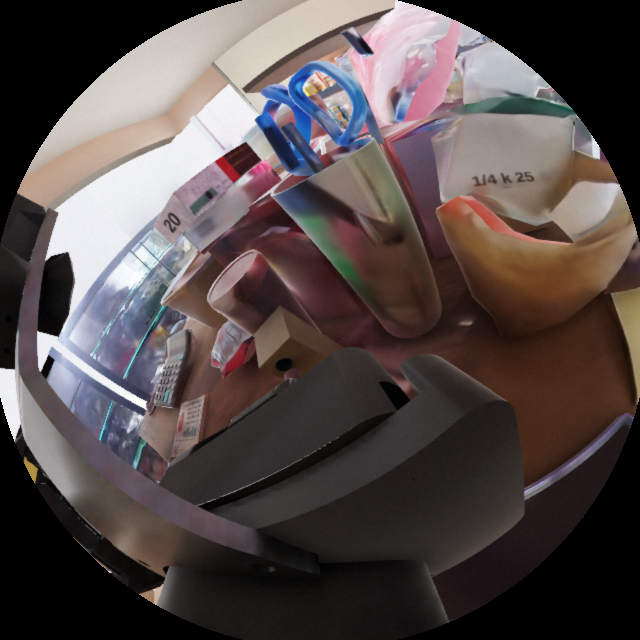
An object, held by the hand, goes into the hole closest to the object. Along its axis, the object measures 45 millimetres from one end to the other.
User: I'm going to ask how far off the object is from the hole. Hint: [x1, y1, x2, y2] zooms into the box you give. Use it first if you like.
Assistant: [240, 320, 340, 420]
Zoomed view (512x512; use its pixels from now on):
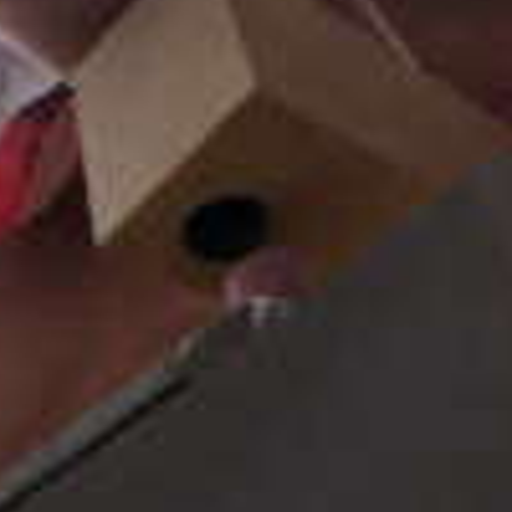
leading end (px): [263, 275]
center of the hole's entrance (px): [227, 230]
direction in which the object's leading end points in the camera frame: [-0.41, -0.59, 0.69]
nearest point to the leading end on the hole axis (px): [239, 275]
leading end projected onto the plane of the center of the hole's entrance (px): [250, 231]
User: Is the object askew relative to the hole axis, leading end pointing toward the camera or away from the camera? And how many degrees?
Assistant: 4.3 deg toward
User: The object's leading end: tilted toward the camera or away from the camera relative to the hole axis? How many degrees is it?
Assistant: 4.3 deg toward
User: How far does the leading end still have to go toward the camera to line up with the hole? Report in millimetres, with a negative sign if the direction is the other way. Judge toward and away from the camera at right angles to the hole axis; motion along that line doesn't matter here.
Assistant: 1.3
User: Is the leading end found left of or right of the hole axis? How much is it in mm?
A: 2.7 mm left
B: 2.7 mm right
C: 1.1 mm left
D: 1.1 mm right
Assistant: B
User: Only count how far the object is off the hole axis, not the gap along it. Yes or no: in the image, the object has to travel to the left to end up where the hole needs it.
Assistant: Yes
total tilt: 7.7 deg
